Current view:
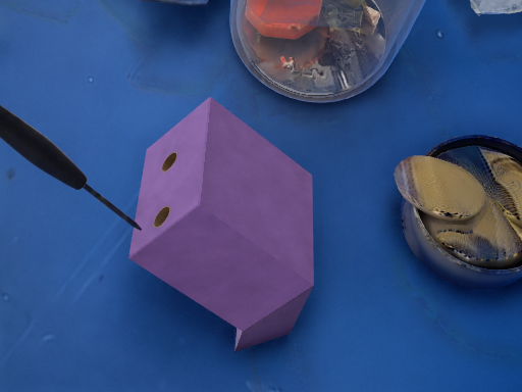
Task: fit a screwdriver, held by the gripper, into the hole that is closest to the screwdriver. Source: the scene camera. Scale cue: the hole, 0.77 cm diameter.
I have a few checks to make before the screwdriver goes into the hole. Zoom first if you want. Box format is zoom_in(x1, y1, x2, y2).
zoom_in(60, 160, 210, 310)
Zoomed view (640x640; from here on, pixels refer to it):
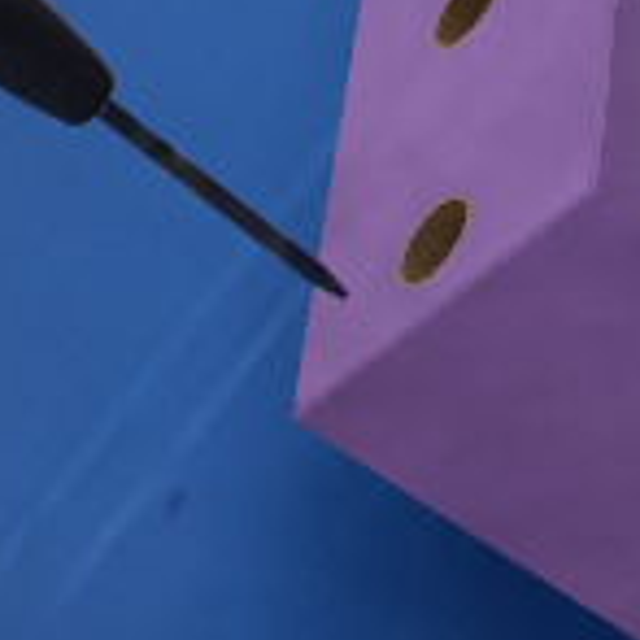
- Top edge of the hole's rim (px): [462, 200]
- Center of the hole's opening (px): [434, 241]

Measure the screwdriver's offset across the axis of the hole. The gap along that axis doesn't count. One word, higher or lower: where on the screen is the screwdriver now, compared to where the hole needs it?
lower
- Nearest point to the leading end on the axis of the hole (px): [396, 215]

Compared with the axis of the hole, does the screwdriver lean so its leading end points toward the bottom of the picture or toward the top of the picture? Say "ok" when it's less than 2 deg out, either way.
Down

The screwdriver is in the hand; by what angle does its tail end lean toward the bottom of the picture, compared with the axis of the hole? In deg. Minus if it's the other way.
-4
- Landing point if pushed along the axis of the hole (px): [384, 322]
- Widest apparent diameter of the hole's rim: 98 px
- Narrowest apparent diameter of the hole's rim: 39 px
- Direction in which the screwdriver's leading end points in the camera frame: [0.69, 0.59, 0.42]
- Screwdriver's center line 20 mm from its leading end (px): [148, 143]
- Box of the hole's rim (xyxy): [402, 199, 466, 283]
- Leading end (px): [346, 297]

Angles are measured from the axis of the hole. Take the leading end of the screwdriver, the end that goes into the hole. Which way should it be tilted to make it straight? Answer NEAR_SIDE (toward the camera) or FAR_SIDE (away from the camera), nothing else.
FAR_SIDE
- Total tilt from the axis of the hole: 5 deg
